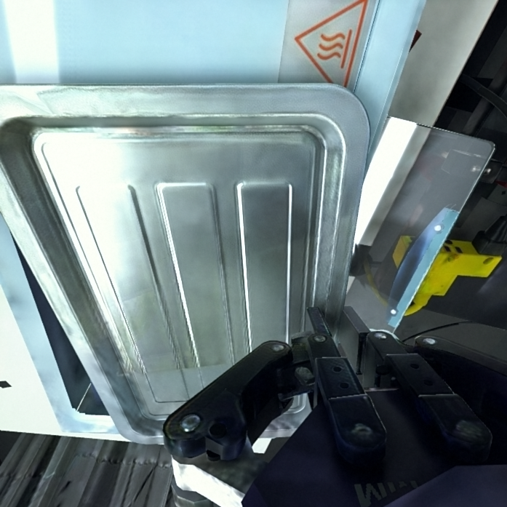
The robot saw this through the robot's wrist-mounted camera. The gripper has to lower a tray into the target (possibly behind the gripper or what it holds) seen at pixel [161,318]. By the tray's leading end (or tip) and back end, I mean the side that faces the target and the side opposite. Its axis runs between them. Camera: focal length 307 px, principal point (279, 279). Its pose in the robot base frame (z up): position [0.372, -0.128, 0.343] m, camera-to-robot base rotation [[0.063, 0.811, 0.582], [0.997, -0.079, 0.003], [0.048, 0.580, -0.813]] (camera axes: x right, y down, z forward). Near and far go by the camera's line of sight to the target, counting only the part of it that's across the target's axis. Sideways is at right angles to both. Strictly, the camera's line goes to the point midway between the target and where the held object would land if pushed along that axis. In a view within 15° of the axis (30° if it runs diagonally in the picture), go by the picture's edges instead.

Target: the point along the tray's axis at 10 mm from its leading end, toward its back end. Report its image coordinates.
(207, 327)
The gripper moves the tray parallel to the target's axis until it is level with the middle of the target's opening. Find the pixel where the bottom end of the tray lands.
(210, 309)
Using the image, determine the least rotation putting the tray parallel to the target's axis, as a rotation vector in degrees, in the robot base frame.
[0, 1, 0]
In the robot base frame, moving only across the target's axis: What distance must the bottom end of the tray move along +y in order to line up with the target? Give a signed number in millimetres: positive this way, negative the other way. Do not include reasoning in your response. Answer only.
-30.6
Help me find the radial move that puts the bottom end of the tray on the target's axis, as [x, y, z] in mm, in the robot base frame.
[4.1, -30.6, 0.0]
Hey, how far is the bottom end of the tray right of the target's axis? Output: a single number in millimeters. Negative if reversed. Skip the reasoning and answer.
26.0
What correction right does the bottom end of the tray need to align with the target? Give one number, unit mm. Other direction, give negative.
-26.0
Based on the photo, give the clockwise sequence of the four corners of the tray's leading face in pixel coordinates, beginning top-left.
(15, 123), (331, 121), (305, 411), (144, 419)
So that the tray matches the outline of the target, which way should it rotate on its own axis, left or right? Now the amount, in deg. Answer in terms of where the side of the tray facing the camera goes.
Right, 10°
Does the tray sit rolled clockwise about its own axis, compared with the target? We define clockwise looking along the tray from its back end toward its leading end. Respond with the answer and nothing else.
No
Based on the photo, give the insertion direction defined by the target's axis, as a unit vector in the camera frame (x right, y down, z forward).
[-0.05, -0.58, 0.81]
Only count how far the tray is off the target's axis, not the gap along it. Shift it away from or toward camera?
Away
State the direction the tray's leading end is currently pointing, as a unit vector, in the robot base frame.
[0.02, -0.01, -1.00]
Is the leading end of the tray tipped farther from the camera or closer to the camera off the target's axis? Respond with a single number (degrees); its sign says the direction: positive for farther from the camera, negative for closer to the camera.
1
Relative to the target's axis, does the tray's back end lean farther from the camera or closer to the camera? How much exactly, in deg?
Closer, 1°
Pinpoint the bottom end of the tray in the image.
(209, 315)
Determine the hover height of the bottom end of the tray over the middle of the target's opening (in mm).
5.6 mm
